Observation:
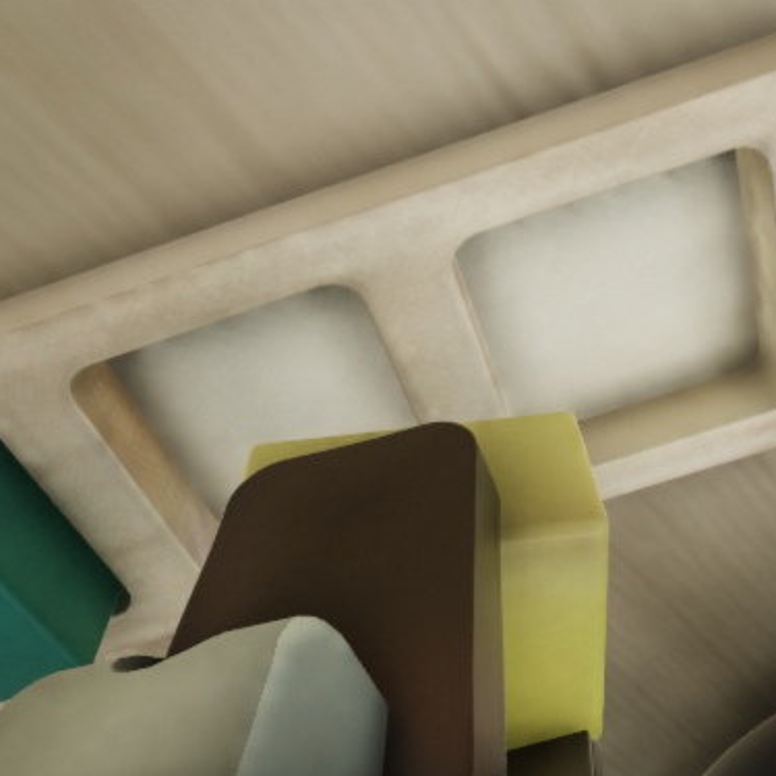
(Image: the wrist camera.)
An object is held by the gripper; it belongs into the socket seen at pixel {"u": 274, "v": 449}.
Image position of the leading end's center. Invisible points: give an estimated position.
(430, 538)
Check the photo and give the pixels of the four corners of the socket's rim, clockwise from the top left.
(53, 376), (352, 275), (457, 510), (212, 586)
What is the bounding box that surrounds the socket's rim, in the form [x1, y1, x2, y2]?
[53, 275, 457, 586]
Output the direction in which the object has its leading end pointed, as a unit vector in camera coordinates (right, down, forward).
[-0.09, -0.57, 0.82]
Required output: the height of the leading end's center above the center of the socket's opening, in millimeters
24 mm
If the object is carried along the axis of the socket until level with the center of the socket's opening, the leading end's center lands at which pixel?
(421, 416)
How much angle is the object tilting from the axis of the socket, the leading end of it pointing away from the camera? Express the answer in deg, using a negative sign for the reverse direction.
-1
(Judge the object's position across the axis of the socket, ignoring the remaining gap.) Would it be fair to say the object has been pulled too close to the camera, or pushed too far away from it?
pulled
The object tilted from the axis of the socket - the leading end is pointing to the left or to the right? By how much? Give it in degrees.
right, 1 deg
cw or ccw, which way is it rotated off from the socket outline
cw
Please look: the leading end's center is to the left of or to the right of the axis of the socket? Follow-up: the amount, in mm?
right, 19 mm
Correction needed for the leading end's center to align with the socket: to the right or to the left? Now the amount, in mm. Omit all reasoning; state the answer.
left, 19 mm
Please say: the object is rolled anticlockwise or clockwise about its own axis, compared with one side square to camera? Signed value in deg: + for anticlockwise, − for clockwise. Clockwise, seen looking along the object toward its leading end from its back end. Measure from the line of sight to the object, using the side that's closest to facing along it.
4
